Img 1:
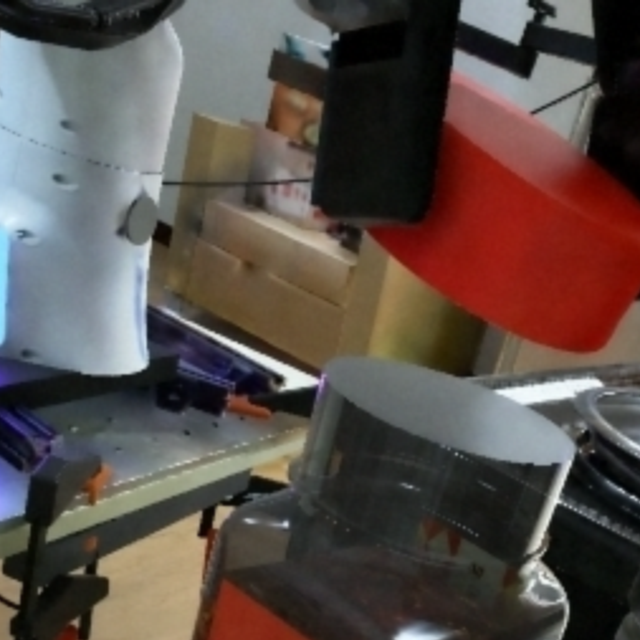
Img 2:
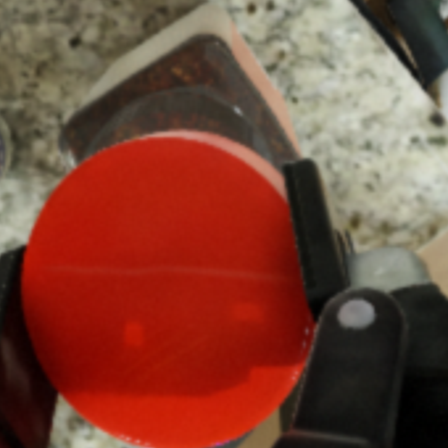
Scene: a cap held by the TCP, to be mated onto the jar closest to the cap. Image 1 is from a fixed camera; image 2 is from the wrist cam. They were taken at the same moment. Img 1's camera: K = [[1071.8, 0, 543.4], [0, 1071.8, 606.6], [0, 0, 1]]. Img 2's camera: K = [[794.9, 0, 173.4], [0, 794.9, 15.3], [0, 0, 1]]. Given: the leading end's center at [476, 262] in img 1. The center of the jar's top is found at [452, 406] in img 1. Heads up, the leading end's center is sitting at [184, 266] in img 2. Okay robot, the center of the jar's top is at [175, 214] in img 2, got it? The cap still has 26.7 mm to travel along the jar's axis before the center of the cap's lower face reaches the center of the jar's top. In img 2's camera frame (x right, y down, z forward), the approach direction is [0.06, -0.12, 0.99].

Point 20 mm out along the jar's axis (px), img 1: [484, 305]
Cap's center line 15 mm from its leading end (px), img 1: [518, 188]
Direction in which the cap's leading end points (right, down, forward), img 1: [-0.52, 0.70, 0.49]
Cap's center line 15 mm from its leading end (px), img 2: [168, 282]
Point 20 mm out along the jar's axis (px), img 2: [169, 248]
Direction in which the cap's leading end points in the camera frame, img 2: [0.21, 0.11, 0.97]
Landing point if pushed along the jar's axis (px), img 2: [190, 219]
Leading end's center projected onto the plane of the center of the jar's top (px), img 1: [433, 400]
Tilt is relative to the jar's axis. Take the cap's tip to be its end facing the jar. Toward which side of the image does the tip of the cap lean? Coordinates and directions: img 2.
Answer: Right
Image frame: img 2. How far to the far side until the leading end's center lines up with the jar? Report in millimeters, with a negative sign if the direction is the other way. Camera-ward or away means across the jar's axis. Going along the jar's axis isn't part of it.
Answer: -0.6
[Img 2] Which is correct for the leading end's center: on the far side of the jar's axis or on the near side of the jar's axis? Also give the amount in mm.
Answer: Far side, 0.6 mm
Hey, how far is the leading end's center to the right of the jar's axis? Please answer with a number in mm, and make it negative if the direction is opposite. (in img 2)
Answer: 3.7
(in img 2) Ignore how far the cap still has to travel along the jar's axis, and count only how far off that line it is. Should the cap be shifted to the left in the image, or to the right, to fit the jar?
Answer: It should be shifted to the left.
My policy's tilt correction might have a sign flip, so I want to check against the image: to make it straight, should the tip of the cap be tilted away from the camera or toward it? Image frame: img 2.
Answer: The tip should be tilted toward the camera.
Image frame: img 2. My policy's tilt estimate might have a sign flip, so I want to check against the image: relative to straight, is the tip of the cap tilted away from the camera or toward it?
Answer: The tip is tilted away from the camera.
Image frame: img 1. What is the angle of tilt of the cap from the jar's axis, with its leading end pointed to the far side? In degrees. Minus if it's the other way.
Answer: 9
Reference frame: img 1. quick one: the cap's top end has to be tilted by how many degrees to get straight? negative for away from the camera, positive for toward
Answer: -9°
